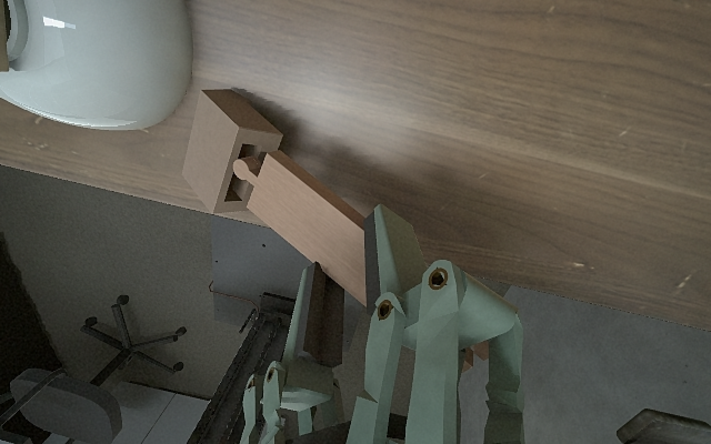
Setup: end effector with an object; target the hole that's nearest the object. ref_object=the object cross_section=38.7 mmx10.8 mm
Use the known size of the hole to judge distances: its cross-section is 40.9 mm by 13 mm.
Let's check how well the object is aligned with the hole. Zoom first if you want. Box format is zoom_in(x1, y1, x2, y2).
zoom_in(190, 50, 440, 300)
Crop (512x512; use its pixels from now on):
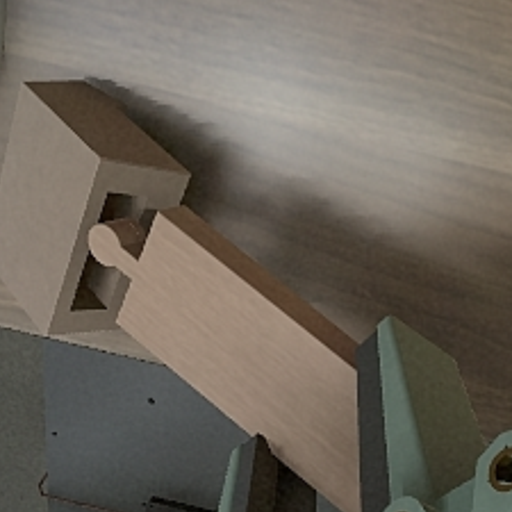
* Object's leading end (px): [103, 229]
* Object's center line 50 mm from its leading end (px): [238, 339]
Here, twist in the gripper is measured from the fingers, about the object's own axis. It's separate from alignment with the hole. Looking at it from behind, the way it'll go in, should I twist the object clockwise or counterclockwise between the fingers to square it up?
clockwise
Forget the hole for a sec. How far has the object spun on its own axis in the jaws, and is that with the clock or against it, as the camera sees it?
2.3 degrees against the clock
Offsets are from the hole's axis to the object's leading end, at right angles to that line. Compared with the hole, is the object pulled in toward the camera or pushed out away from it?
Pulled in
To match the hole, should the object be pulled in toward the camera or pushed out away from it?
Pushed out
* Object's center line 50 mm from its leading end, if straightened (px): [207, 340]
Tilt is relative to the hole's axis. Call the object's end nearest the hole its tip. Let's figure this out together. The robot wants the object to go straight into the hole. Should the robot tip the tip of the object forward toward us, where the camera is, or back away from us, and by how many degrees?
Back away from us, 15.7 degrees.
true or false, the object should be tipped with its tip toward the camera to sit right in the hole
false
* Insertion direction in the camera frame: [-0.67, -0.63, 0.38]
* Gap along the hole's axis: 2.7 mm
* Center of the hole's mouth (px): [107, 255]
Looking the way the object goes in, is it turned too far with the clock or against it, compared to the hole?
Against it
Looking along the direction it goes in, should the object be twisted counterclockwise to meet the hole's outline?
No.
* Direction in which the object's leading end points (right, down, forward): [-0.78, -0.62, 0.10]
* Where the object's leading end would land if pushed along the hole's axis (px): [98, 224]
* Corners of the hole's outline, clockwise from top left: [107, 191], [147, 197], [107, 309], [69, 311]
